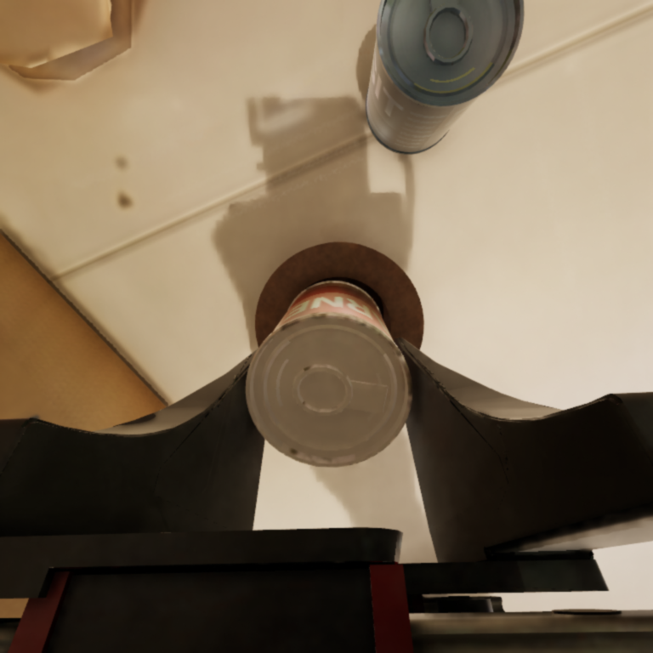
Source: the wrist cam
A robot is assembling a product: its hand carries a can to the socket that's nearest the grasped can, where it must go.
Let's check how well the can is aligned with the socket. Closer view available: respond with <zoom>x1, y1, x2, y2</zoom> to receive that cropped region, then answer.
<zoom>250, 250, 450, 450</zoom>
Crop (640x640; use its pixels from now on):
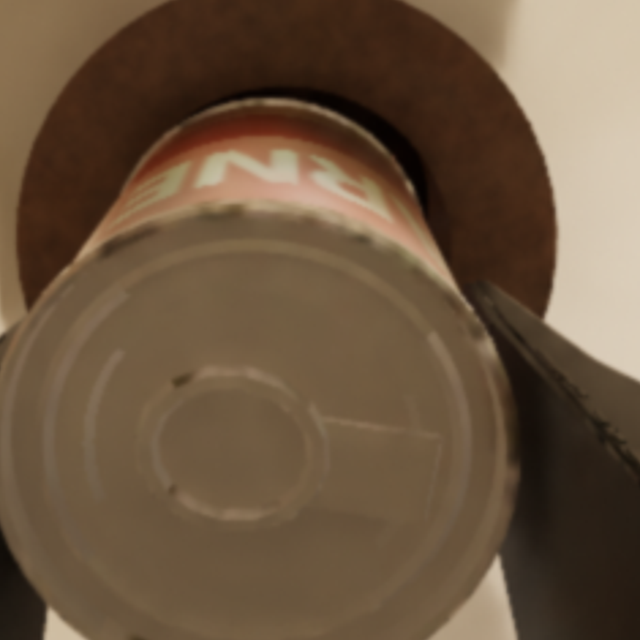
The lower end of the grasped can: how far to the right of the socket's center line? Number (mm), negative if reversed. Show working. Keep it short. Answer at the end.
Leading end at (267, 256), socket at (283, 253)
Gap along the axis ≈ 2.6 mm
Pushed straight in, it lands at (268, 252)
Its miss has a component of 15.1 px left
Scale that way ≈ 5.85 px/mm
Offset = 15.1 / 5.85 = 2.6 mm
So: -2.6
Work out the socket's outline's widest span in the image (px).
334 px
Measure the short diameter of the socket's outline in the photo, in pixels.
321 px
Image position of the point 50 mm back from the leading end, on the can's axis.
(260, 358)
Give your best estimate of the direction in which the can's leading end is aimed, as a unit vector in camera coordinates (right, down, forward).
[0.04, -0.25, 0.97]
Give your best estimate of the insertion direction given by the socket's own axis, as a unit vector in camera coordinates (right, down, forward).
[0.05, -0.24, 0.97]
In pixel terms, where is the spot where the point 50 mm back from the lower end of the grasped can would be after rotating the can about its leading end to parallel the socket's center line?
(255, 356)
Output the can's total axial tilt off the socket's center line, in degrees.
1 degree
